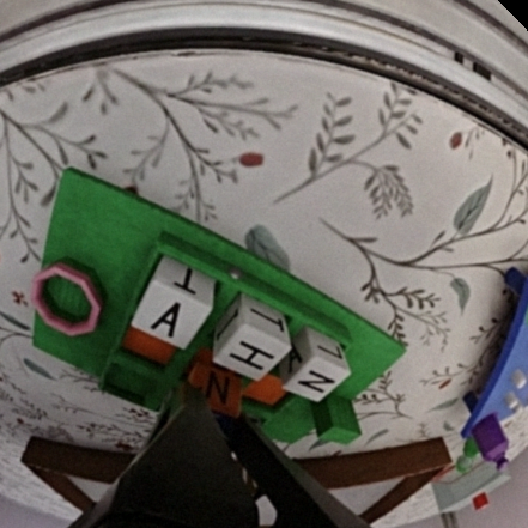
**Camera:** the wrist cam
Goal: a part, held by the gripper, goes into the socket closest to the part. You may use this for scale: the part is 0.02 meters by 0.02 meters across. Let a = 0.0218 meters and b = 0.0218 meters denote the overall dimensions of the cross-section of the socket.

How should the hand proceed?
Swing the part's back end 5 degrees right and 2 degrees to the far side, pivoting on its leading end. Roll it 6 degrees clockwise, as seen from its back end. Then guide it straight in.

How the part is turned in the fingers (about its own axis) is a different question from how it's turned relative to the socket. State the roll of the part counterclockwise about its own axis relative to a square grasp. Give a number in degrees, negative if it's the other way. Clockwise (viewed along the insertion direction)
13

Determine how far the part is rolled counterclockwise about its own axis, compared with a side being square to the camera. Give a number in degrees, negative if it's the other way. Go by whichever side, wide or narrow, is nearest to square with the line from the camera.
-15
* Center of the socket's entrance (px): [212, 374]
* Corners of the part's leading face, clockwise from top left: [197, 359], [243, 377], [223, 404], [181, 388]
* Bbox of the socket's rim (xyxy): [177, 346, 250, 396]
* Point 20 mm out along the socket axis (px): [209, 411]
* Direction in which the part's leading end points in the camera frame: [0.14, -0.53, 0.84]
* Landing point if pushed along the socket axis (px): [212, 373]
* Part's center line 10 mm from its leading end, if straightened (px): [210, 402]
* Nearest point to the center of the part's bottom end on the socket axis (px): [211, 384]
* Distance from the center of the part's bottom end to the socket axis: 0.4 mm
